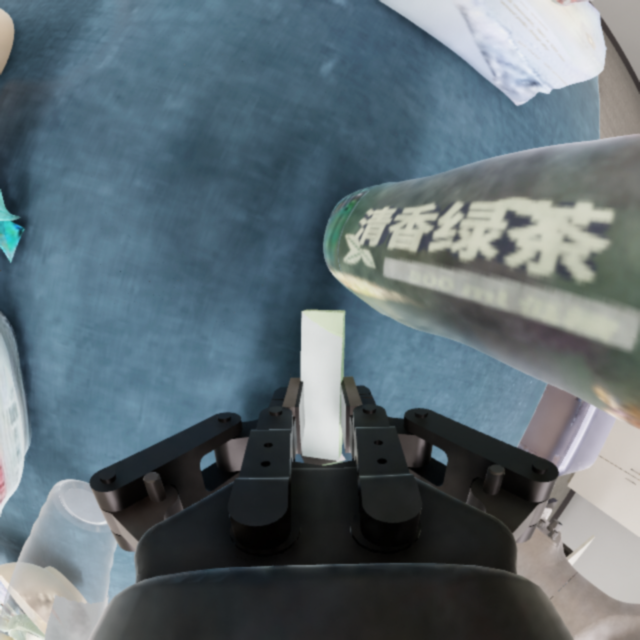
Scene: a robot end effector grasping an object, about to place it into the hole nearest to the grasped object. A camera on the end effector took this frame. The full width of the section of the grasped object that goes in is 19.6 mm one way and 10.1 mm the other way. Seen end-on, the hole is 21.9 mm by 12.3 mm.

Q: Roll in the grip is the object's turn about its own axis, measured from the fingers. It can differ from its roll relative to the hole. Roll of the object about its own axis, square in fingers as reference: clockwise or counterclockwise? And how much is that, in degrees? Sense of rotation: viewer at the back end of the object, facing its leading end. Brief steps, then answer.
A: Across its leading end, its midline runs from [304, 451] to [340, 457]
Square in the fingers, that would run from [303, 454] to [340, 454]
So it's rolled about 15° clockwise
So: Clockwise, 15°
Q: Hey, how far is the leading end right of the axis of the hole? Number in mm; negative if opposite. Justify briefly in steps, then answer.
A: Leading end at [322, 454], hole at [322, 456]
Gap along the axis ≈ 3.5 mm
Pushed straight in, it lands at [322, 459]
Its miss has a component of 0.4 px left
Scale that way ≈ 1.89 px/mm
Offset = 0.4 / 1.89 = 0.2 mm
So: -0.2
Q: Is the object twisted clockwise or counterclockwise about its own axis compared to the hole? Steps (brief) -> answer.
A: Across its leading end, its midline runs from [304, 451] to [340, 457]
Matched to the hole, that would run from [304, 457] to [339, 451]
So it's rolled about 32° clockwise
So: Clockwise
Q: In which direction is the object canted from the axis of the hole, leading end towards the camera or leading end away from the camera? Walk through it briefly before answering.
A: If it were straight, the object would be seen about 52° from end-on
It's seen about 59° from end-on
Its back end leans 59 - 52 = 7° away from the camera, so its leading end points towards the camera
So: Towards
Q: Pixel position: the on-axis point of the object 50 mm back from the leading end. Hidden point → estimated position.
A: [323, 363]
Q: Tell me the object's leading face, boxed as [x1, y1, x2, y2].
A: [301, 447, 342, 461]
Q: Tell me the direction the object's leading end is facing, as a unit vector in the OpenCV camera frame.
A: [-0.01, 0.99, 0.12]
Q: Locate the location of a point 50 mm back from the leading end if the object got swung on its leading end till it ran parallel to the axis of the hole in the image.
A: [324, 367]
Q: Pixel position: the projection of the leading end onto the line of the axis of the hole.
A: [322, 451]
